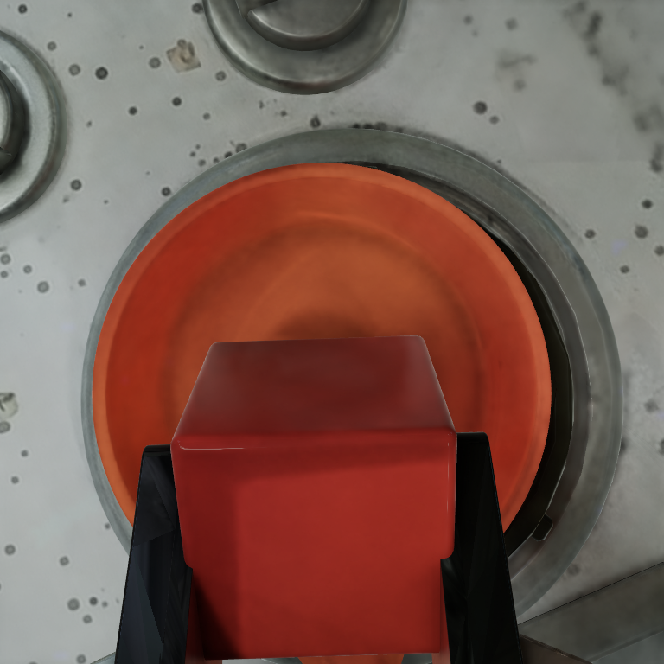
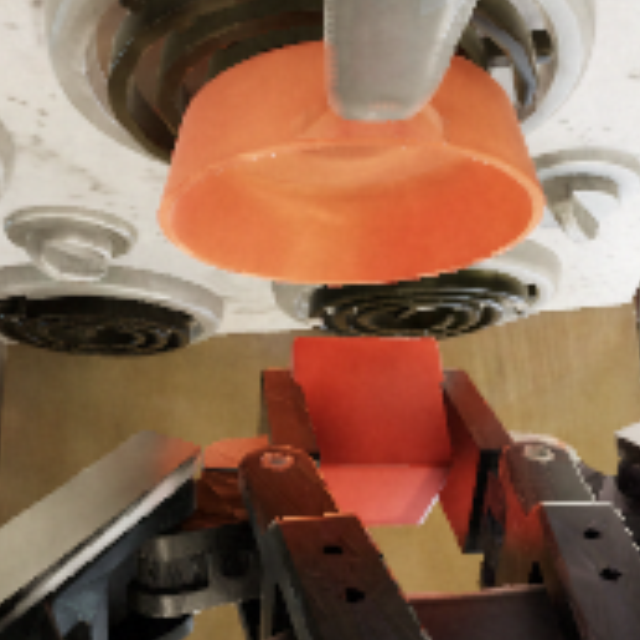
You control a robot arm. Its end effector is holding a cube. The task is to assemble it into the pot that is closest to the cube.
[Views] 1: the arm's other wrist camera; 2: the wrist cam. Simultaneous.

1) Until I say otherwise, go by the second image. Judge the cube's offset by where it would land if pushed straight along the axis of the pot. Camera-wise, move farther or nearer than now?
Farther

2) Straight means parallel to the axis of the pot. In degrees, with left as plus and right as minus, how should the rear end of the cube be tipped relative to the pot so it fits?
+4°

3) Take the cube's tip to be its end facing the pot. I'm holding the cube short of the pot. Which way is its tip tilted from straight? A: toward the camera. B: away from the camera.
B

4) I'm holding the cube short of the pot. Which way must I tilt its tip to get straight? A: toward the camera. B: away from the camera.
A

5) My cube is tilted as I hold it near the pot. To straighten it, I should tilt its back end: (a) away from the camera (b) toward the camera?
a
